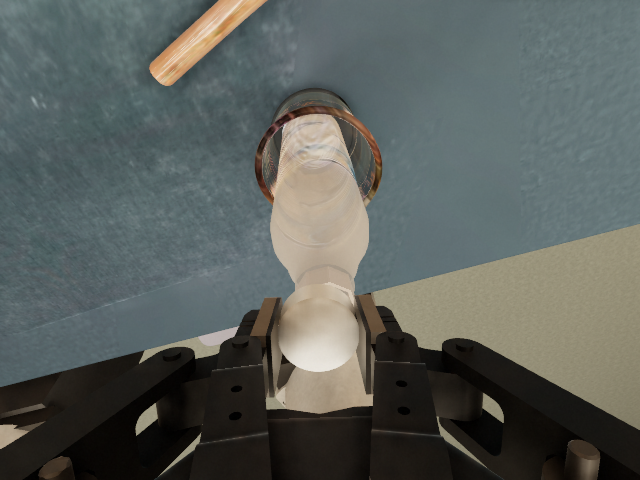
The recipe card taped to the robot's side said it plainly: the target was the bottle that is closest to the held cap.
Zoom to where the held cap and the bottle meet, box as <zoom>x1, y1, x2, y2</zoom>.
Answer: <zoom>230, 250, 380, 400</zoom>
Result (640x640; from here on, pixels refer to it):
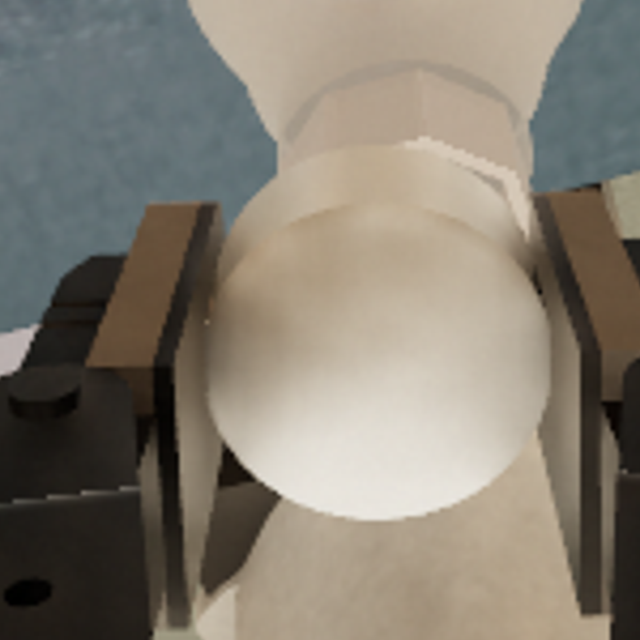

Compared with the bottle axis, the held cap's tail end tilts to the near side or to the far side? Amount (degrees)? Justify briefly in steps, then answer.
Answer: Leading end at (376, 295)
10 mm back along its center line: (377, 348)
If it were straight, that would be at (380, 375)
The difference has a component of 23.5 px to the near side
At about 8.12 px/mm, that's 23.5 / 8.12 = 2.9 mm
Its tail end leans asin(2.9 / 10) = 17° that way, so its leading end points to the far side
=> Near side, 17°

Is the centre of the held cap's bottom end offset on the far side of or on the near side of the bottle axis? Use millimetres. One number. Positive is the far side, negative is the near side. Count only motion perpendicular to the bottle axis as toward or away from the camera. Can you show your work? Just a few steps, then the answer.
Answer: Leading end at (376, 295), bottle at (411, 241)
Gap along the axis ≈ 4.4 mm
Pushed straight on, it lands at (374, 263)
Its miss has a component of 19.3 px to the far side
Scale that way ≈ 7.84 px/mm
Offset = 19.3 / 7.84 = 2.5 mm
=> +2.5

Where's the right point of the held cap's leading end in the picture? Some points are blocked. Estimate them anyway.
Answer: (537, 284)

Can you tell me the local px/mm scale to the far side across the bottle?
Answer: 7.9

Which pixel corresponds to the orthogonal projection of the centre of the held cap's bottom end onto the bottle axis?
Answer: (414, 273)
